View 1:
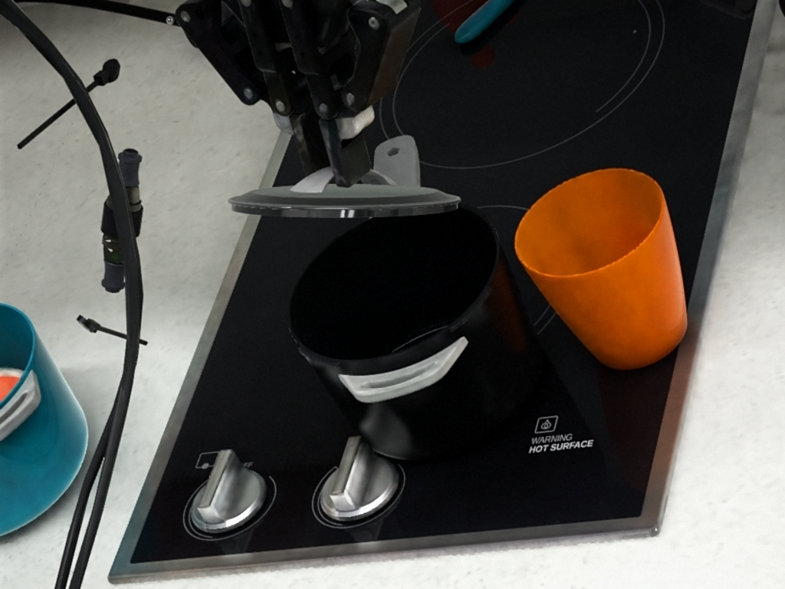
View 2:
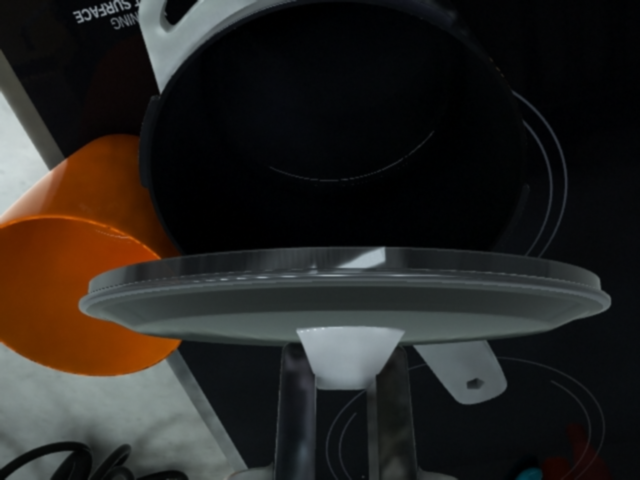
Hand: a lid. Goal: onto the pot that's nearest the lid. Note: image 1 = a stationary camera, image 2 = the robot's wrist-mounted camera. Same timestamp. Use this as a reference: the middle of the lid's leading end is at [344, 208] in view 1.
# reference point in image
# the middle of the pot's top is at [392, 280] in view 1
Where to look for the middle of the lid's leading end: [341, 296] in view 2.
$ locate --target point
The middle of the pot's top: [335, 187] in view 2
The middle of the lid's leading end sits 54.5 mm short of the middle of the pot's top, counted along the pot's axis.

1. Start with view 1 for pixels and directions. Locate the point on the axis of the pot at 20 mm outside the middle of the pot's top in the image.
[377, 251]

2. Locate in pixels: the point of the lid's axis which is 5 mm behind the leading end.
[344, 198]

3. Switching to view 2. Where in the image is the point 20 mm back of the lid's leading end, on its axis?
[341, 385]

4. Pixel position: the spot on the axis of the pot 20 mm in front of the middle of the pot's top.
[336, 227]

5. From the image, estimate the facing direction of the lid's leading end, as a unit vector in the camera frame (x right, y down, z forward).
[0.00, -0.98, 0.22]

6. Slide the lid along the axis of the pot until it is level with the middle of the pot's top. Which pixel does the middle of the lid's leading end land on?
[337, 170]

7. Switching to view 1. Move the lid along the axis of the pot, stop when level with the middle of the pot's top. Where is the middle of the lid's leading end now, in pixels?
[386, 288]

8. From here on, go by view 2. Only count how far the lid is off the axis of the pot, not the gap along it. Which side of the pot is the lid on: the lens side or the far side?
the lens side

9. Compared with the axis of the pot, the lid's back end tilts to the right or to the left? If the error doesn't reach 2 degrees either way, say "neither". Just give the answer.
neither

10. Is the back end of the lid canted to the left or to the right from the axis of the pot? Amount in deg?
left, 1.3 degrees

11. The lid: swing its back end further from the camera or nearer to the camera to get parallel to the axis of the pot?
nearer

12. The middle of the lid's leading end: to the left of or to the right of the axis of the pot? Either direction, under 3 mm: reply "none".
none

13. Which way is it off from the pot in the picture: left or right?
Right
